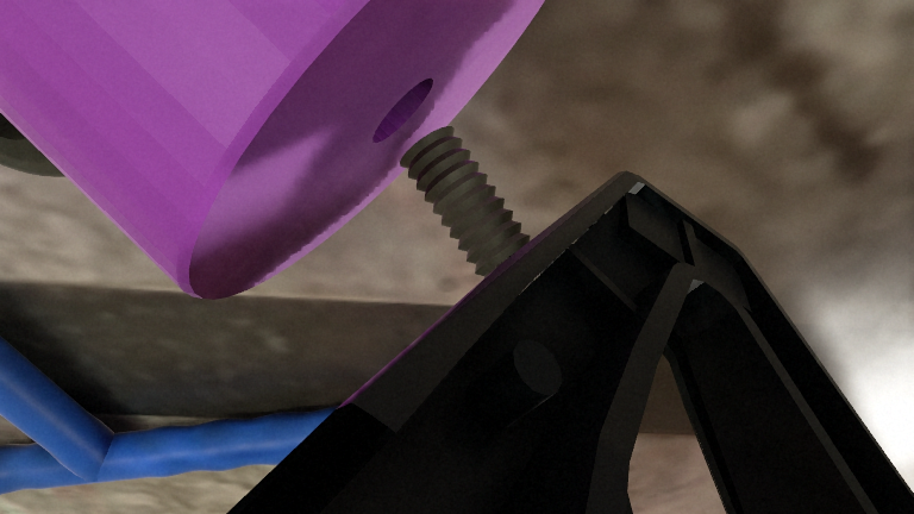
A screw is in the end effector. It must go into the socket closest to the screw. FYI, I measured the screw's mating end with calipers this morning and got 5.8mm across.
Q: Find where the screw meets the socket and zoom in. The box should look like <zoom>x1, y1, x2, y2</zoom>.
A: <zoom>300, 10, 580, 290</zoom>
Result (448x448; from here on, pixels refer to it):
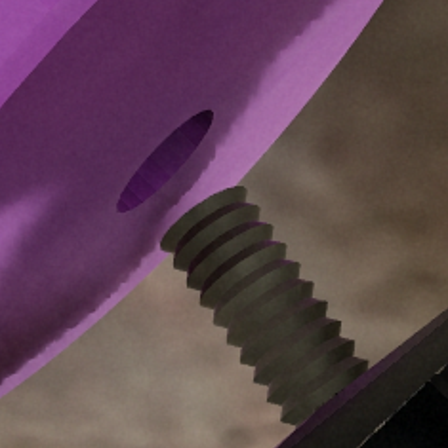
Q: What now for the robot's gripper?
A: Tilt the screw's tail end 10° up in the image and 9° away from the camera, pivoting on its leading end. Move the screw 1 mm up in the image and 7 mm towards the camera. Then slide it straight in.
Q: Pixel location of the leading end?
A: [195, 208]
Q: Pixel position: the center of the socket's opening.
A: [165, 162]
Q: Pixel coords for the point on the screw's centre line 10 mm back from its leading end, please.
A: [298, 354]
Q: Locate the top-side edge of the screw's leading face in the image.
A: [238, 176]
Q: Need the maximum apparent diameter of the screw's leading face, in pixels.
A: 105
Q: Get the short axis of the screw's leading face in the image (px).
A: 33
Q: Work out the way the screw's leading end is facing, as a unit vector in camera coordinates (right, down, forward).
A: [-0.56, -0.82, 0.13]
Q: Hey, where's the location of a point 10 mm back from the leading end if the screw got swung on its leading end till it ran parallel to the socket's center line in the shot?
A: [325, 333]
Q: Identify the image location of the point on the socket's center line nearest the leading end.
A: [186, 183]
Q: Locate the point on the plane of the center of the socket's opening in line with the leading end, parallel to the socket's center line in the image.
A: [177, 189]
